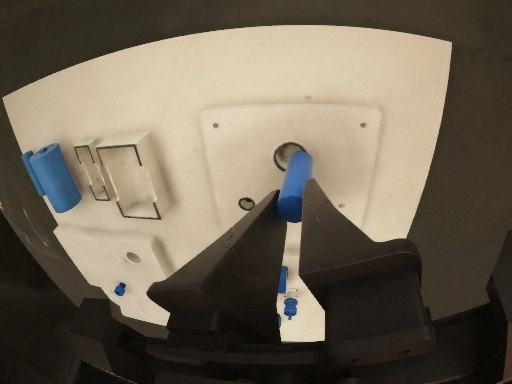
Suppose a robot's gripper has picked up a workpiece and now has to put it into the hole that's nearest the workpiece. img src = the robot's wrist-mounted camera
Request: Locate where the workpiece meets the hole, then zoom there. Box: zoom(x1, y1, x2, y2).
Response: zoom(240, 120, 360, 240)
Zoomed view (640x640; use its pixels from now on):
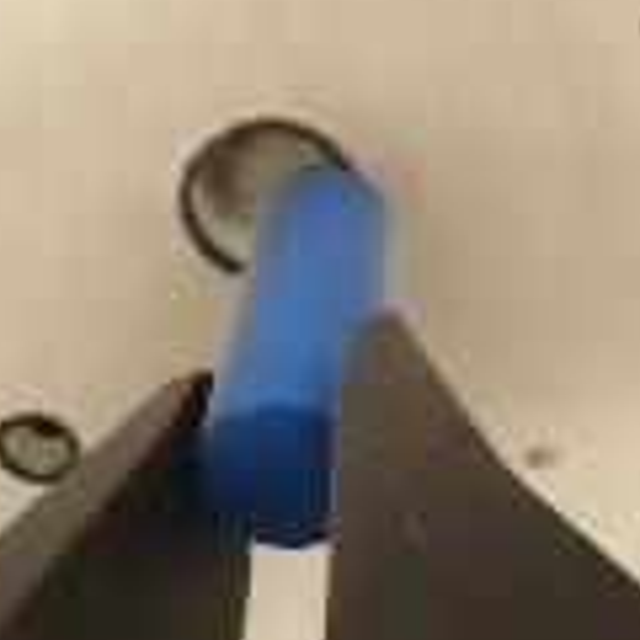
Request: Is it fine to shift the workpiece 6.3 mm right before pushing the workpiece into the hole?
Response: No. That move goes the wrong way. Tilt the workpiece's tail end 5 degrees right and 3 degrees to the far side, pivoting on its leading end. Shift the workpiece 6.3 mm left. Then push it straight in.
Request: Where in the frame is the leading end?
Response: (324, 226)
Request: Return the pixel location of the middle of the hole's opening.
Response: (270, 201)
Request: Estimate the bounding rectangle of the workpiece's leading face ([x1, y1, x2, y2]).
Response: [256, 162, 393, 287]
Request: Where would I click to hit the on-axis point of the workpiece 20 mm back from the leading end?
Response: (312, 311)
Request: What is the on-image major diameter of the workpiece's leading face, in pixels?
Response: 138
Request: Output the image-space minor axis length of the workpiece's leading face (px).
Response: 123
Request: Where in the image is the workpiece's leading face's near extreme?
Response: (325, 163)
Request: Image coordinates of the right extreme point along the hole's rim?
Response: (349, 201)
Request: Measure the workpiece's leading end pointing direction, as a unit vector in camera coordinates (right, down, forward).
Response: [0.21, -0.53, 0.82]
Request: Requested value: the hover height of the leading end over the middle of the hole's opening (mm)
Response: 5.6
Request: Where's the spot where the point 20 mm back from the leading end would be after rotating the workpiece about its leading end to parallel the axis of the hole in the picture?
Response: (328, 319)
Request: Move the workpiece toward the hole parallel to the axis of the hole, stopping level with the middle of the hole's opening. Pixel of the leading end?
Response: (323, 203)
